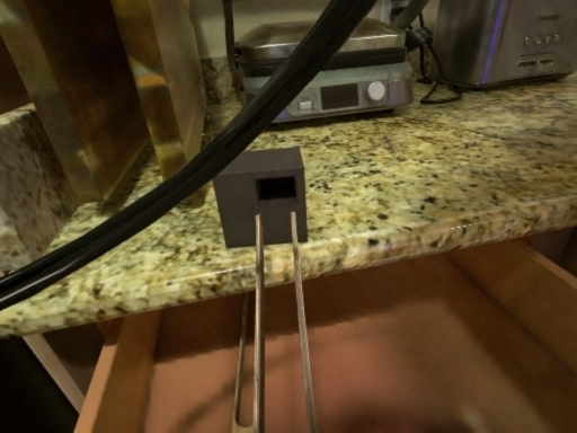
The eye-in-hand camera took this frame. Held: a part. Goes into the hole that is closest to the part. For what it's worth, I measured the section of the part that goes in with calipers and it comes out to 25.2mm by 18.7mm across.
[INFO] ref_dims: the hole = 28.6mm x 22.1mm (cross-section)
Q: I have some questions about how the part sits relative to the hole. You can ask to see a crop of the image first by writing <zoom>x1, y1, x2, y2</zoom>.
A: <zoom>140, 110, 410, 380</zoom>
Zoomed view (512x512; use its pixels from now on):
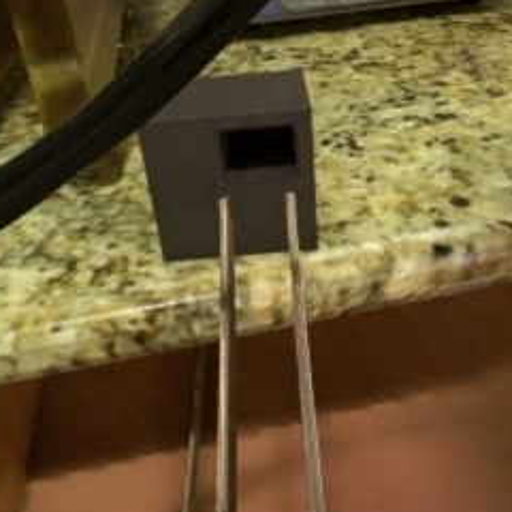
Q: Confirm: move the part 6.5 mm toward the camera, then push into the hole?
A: No. Swing the part's rear end 14° toward the camera, pivoting on its leading end. Then make that move, and push it straight in.
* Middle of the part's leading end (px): (259, 211)
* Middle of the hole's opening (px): (259, 154)
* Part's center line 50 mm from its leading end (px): (264, 337)
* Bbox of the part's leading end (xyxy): [219, 190, 295, 231]
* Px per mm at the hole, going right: 2.6
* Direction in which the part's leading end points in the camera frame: [-0.06, -0.70, 0.71]
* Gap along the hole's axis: 31.0 mm
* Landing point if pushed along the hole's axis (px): (257, 169)
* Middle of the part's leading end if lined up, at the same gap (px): (260, 195)
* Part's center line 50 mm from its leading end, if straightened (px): (262, 307)
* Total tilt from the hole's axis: 14°
